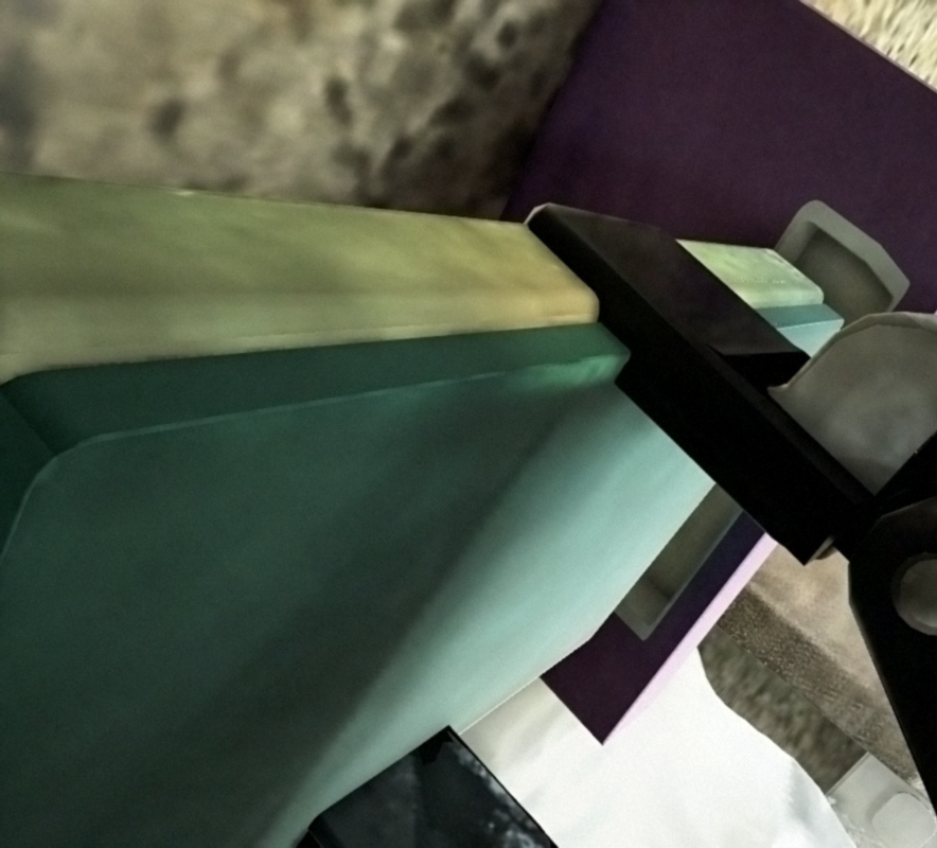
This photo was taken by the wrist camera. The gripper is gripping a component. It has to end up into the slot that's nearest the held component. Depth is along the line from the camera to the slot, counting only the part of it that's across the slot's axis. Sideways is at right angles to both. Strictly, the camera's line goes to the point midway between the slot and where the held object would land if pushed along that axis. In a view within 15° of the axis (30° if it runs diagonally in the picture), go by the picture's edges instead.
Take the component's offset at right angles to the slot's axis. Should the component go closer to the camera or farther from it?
Closer
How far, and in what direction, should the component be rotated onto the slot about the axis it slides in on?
2 degrees counterclockwise
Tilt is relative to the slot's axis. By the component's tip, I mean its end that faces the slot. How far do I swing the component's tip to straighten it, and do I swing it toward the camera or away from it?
7°, toward the camera
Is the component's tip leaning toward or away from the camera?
It's leaning away from the camera.
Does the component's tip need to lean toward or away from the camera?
It needs to lean toward the camera.
